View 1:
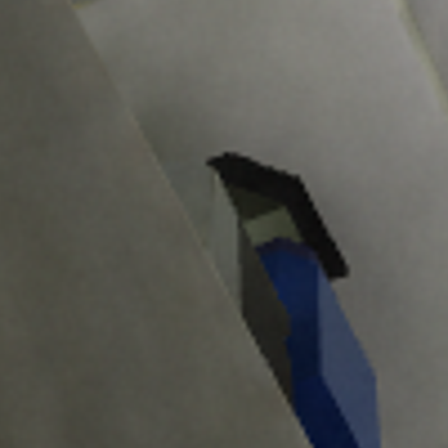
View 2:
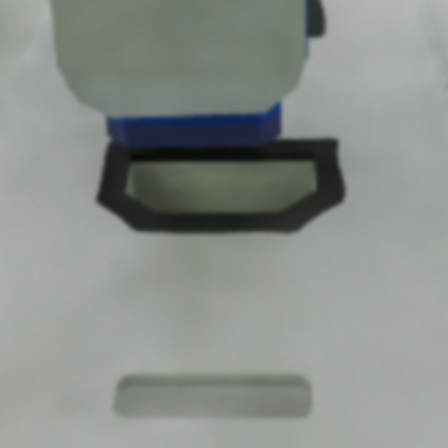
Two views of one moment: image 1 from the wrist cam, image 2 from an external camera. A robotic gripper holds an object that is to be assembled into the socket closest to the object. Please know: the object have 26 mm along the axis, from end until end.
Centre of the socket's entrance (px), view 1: [193, 252]
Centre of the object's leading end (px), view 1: [232, 298]
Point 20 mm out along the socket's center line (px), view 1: [184, 380]
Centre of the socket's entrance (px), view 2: [220, 181]
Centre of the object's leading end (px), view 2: [195, 125]
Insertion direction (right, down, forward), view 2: [0.03, 0.90, 0.44]
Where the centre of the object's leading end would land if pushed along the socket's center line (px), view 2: [197, 163]
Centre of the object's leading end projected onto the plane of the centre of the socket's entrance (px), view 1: [232, 271]

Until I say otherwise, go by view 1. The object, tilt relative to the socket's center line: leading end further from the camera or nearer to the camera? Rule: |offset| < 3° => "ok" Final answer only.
ok

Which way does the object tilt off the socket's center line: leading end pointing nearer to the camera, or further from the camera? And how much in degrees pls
0°

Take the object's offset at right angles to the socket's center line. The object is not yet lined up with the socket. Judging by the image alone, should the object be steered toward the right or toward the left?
Toward the left

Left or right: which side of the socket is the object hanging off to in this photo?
right

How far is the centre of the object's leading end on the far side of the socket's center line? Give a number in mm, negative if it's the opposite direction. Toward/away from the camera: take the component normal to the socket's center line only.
+2

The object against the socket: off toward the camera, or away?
away

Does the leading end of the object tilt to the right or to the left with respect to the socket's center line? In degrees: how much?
0°

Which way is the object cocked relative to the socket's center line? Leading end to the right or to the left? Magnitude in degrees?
0°

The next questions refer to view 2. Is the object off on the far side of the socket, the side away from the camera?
Yes

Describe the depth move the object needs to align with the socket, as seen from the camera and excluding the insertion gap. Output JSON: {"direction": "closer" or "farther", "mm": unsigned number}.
{"direction": "closer", "mm": 3}
